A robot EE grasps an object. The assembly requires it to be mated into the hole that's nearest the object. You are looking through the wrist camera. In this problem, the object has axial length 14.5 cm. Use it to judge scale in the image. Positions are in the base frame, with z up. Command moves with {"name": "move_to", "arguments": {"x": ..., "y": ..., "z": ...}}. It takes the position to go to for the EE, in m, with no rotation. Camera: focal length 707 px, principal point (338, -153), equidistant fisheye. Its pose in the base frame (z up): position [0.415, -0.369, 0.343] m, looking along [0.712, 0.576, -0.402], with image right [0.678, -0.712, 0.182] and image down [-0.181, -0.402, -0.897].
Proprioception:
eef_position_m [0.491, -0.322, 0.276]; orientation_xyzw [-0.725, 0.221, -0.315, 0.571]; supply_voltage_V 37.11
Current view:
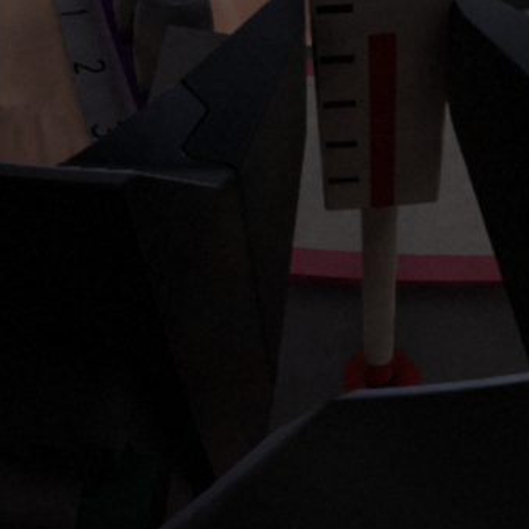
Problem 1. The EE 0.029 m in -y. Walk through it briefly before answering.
Now at [0.491, -0.322, 0.276]
Move by [0.000, -0.029, 0.000]
x: 0.491 + 0.000 = 0.491
y: -0.322 - 0.029 = -0.351
z: 0.276 + 0.000 = 0.276
So: {"name": "move_to", "arguments": {"x": 0.491, "y": -0.351, "z": 0.276}}
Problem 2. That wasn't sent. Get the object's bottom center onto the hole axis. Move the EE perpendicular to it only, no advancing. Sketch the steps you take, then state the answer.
Now at [0.491, -0.322, 0.276]
Move by [0.004, 0.000, 0.000]
x: 0.491 + 0.004 = 0.495
y: -0.322 + 0.000 = -0.322
z: 0.276 + 0.000 = 0.276
So: {"name": "move_to", "arguments": {"x": 0.495, "y": -0.322, "z": 0.276}}
